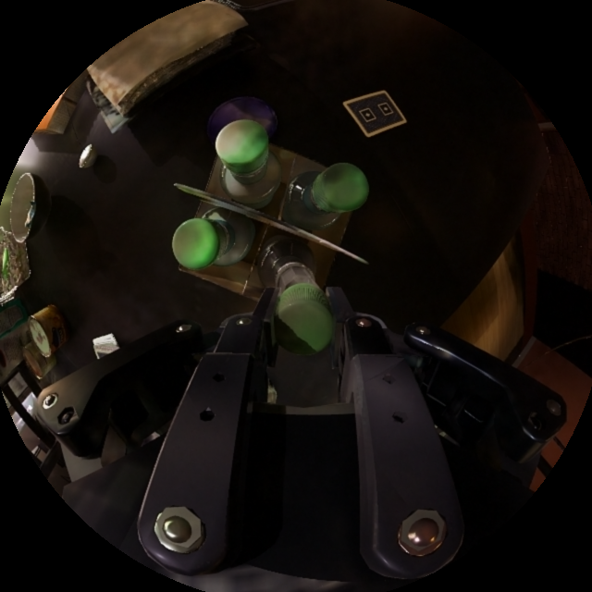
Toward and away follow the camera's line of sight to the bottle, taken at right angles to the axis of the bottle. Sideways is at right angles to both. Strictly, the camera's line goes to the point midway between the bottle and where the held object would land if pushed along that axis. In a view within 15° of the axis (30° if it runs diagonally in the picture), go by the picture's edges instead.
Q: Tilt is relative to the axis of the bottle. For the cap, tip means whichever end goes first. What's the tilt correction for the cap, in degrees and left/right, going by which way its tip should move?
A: 9° left

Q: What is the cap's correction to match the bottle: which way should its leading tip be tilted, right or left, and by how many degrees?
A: Left, 9 degrees

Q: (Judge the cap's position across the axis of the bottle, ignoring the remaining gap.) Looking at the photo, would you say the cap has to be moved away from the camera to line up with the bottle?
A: No

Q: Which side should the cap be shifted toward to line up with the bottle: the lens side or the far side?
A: the lens side
